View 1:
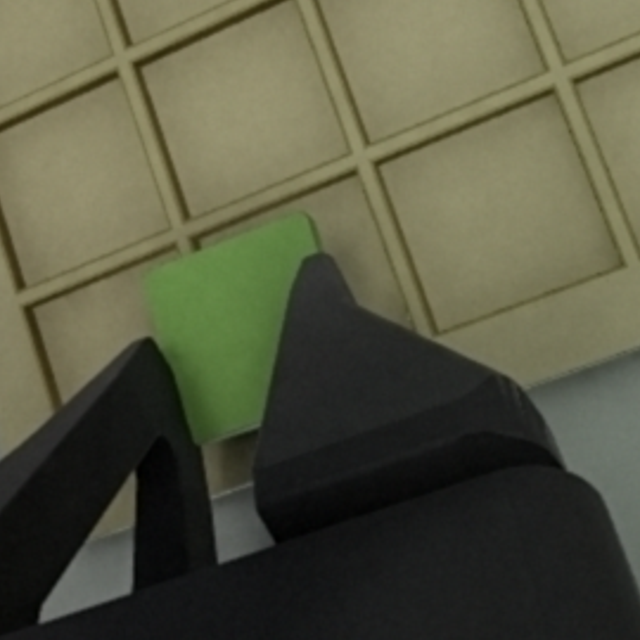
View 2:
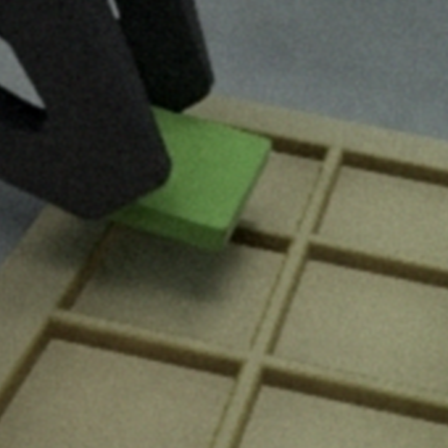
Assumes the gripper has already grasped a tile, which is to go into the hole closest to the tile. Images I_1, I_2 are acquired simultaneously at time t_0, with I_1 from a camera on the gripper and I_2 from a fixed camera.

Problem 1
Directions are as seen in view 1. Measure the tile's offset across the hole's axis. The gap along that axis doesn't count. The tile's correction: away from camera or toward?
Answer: Toward the camera.
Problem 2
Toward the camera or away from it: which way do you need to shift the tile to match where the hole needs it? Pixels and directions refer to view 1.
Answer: Toward
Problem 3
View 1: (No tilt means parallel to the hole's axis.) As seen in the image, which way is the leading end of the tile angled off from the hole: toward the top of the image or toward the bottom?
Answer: bottom
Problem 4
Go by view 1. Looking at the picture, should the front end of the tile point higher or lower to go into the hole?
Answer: higher
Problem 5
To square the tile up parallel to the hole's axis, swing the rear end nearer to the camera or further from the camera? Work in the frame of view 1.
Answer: Nearer
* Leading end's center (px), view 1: (255, 331)
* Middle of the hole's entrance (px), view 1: (300, 287)
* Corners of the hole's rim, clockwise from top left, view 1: (190, 237), (355, 169), (417, 340), (245, 403)
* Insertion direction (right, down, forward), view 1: [0.31, 0.06, 0.95]
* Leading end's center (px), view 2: (161, 178)
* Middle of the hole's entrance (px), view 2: (183, 270)
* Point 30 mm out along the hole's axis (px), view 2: (192, 77)
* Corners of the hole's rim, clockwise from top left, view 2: (127, 203), (292, 238), (248, 348), (58, 306)
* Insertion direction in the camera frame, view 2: [-0.13, 0.79, 0.60]
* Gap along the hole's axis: 11.0 mm
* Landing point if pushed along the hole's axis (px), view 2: (159, 243)
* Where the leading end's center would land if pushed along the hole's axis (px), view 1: (279, 333)
